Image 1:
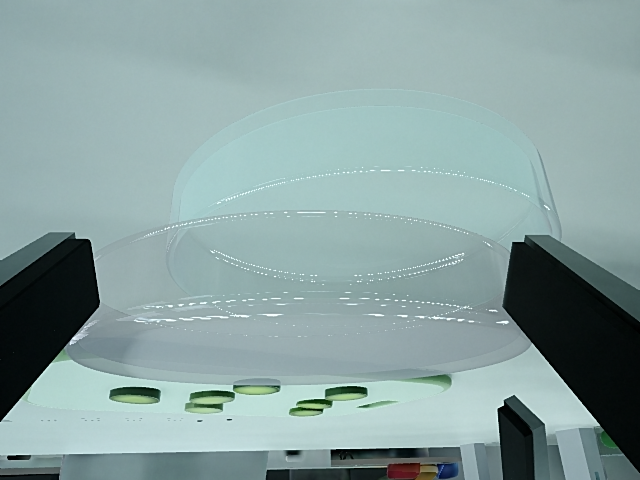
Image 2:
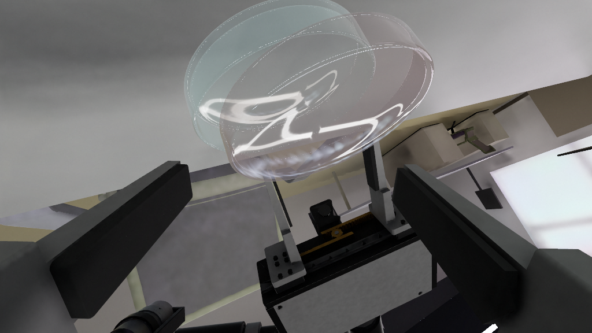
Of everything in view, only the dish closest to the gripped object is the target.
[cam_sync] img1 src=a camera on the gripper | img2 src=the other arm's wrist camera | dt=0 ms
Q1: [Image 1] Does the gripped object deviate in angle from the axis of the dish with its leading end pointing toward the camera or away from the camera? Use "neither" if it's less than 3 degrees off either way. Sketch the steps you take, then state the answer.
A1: Leading end at (302, 297)
10 mm back along its center line: (303, 336)
If it were straight, that would be at (303, 335)
The difference has a component of 0.9 px away from the camera
At about 1.11 px/mm, that's 0.9 / 1.11 = 0.8 mm
Its rear end leans asin(0.8 / 10) = 5° that way, so its leading end points toward the camera
Answer: Toward
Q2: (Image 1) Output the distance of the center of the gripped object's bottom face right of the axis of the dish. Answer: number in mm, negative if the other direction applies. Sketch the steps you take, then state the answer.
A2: Leading end at (302, 297), dish at (359, 275)
Gap along the axis ≈ 5.4 mm
Pushed straight on, it lands at (302, 277)
Its miss has a component of 57.6 px left
Scale that way ≈ 3.81 px/mm
Offset = 57.6 / 3.81 = 15.1 mm
Answer: -15.1
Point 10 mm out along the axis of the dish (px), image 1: (362, 312)
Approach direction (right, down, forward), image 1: [-0.03, -0.89, 0.44]
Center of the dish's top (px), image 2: (289, 110)
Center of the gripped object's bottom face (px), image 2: (319, 109)
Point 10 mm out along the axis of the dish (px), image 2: (296, 125)
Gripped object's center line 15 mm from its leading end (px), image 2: (330, 131)
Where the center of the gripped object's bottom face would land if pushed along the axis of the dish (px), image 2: (315, 100)
